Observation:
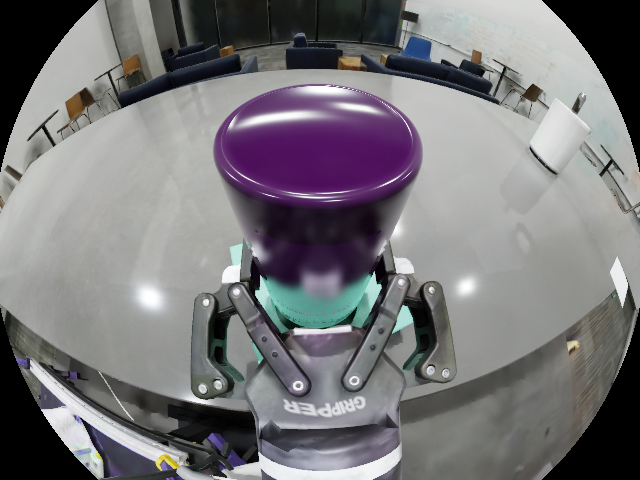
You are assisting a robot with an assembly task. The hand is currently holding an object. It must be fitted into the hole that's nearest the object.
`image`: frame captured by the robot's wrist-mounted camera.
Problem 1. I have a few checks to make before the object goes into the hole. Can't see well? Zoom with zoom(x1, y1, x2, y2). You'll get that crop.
zoom(100, 60, 480, 440)
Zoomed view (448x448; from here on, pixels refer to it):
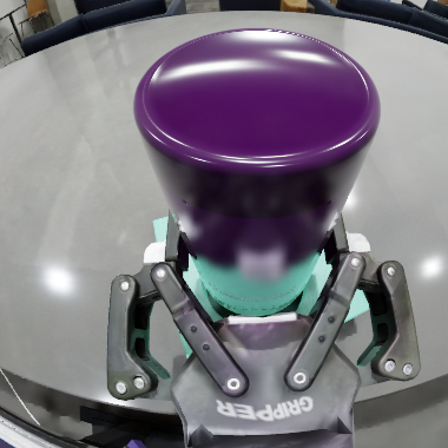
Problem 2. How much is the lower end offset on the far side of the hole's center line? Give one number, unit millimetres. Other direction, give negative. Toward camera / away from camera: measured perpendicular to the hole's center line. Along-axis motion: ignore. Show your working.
Lower end at (254, 262), hole at (255, 274)
Gap along the axis ≈ 5.1 mm
Pushed straight in, it lands at (254, 264)
Its miss has a component of 9.5 px further from the camera
Scale that way ≈ 1.2 px/mm
Offset = 9.5 / 1.2 = 7.9 mm
Answer: 7.9
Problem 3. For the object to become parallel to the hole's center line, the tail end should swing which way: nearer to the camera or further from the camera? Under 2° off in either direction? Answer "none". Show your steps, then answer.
Lower end at (254, 262)
50 mm back along its center line: (255, 236)
If it were straight, that would be at (255, 232)
The difference has a component of 4.4 px nearer to the camera
At about 1.49 px/mm, that's 4.4 / 1.49 = 3.0 mm
Its tail end leans asin(3.0 / 50) = 3° that way, so its lower end points further from the camera
Answer: further
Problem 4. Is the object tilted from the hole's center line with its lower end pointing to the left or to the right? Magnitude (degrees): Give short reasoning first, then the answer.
Lower end at (254, 262)
50 mm back along its center line: (255, 236)
If it were straight, that would be at (255, 232)
The difference has a component of 0.2 px to the left
At about 1.68 px/mm, that's 0.2 / 1.68 = 0.1 mm
Its tail end leans asin(0.1 / 50) = 0° that way
Answer: 0°
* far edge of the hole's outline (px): (257, 226)
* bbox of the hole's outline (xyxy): [201, 226, 309, 327]
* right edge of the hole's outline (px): (309, 275)
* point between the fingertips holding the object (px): (253, 185)
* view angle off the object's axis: 18°
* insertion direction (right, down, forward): [-0.03, 0.53, 0.85]
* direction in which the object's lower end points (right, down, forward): [-0.02, 0.48, 0.88]
